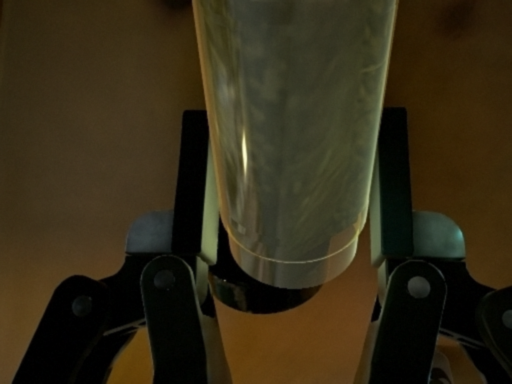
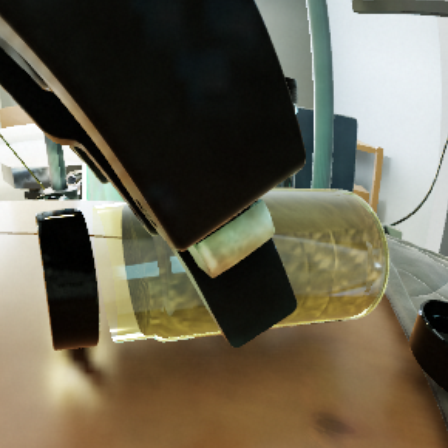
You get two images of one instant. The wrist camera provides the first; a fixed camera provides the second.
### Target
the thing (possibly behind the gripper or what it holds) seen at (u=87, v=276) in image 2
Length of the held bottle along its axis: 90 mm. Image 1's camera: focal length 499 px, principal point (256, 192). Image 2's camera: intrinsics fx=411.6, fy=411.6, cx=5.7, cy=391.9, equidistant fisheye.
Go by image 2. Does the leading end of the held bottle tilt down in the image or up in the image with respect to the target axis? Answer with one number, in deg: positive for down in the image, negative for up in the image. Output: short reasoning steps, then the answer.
Leading end at (104, 274)
50 mm back along its center line: (261, 258)
If it were straight, that would be at (257, 264)
The difference has a component of 5.7 px up in the image
At about 3.24 px/mm, that's 5.7 / 3.24 = 1.8 mm
Its rear end leans asin(1.8 / 50) = 2° that way, so its leading end points down in the image
Answer: 2
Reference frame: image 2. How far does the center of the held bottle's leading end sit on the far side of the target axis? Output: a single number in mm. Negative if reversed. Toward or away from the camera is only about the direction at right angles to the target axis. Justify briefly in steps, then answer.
Image 2: leading end at (104, 274), target at (87, 276)
Image 1: leading end at (292, 236), target at (262, 234)
Let g be the gap along the axis, d the offset away from image 2's camera, and s the offset downward in image 2
s ≈ -0.2 mm
In image 2 it looks 5.0 mm out along the axis: 0.99 g - 0.11 d = 5.0
In image 1 it looks 9.3 mm across the axis (right is positive): -0.85 d + 0.53 s = 9.3
Solving: g = 3.8 mm, d = -11.1 mm
Answer: -11.1
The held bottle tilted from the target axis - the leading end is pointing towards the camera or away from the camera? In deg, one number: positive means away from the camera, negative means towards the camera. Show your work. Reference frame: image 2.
Leading end at (104, 274)
50 mm back along its center line: (261, 258)
If it were straight, that would be at (257, 264)
The difference has a component of 4.3 px towards the camera
At about 1.54 px/mm, that's 4.3 / 1.54 = 2.8 mm
Its rear end leans asin(2.8 / 50) = 3° that way, so its leading end points away from the camera
Answer: 3
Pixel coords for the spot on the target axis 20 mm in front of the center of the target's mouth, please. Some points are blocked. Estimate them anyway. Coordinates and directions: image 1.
(258, 187)
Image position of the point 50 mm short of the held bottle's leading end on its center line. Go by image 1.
(293, 99)
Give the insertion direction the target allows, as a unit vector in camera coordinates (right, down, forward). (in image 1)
[0.08, 0.77, 0.63]
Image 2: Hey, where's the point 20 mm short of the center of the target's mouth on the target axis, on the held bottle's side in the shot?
(148, 270)
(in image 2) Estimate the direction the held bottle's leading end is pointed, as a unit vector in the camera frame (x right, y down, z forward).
[-0.97, 0.13, 0.18]
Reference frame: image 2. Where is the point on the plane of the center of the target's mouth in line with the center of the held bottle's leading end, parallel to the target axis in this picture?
(91, 275)
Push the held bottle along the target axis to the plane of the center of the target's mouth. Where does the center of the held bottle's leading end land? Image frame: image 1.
(293, 245)
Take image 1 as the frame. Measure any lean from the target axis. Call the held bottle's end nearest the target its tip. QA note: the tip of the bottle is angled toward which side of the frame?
Left
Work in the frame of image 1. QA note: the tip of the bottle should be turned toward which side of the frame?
Right
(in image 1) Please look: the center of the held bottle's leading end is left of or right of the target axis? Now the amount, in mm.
Right, 9.5 mm
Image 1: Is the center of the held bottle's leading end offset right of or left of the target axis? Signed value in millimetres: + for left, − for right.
-9.5
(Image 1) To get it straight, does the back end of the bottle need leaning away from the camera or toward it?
Away from the camera
